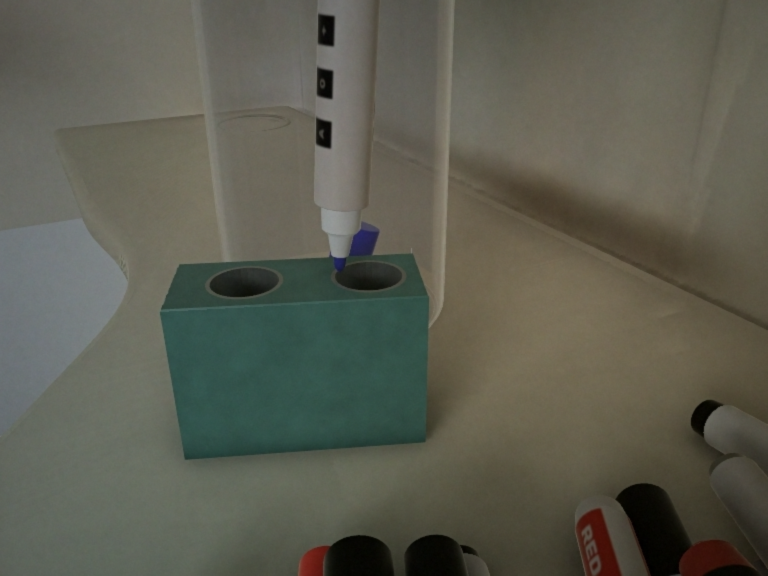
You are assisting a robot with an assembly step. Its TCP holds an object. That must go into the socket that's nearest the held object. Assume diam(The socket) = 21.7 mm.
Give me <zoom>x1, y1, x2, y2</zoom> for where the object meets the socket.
<zoom>250, 80, 500, 330</zoom>
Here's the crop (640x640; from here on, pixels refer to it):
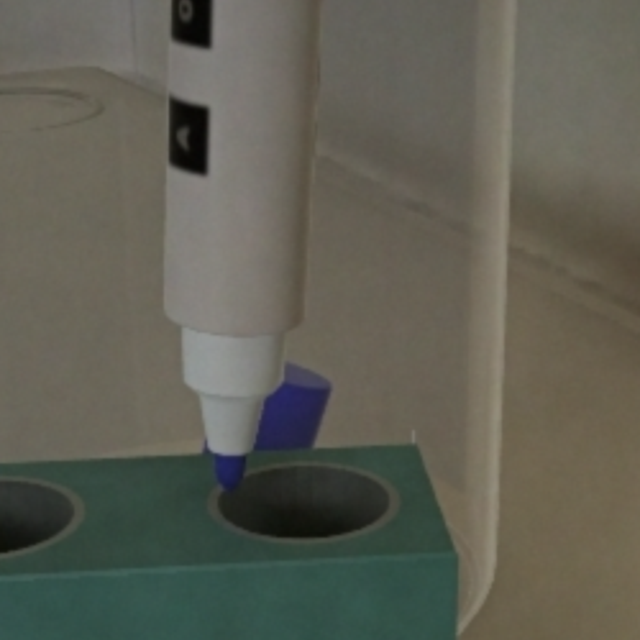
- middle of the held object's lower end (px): (228, 490)
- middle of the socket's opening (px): (303, 500)
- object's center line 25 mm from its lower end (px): (235, 301)
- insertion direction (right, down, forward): [0.01, 0.90, 0.44]
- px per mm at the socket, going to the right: 8.0
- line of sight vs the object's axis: 66 degrees
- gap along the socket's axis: 0 mm
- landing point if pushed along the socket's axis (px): (228, 492)
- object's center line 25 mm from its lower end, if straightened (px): (221, 302)
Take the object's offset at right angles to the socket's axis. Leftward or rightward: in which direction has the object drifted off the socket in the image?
Leftward
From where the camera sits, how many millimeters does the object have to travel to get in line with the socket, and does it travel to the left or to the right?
9 mm, to the right
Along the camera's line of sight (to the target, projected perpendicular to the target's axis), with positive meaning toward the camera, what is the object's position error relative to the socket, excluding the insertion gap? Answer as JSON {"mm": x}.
{"mm": -3}
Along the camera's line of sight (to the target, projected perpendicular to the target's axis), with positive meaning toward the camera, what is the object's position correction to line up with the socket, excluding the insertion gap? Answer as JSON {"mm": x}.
{"mm": 3}
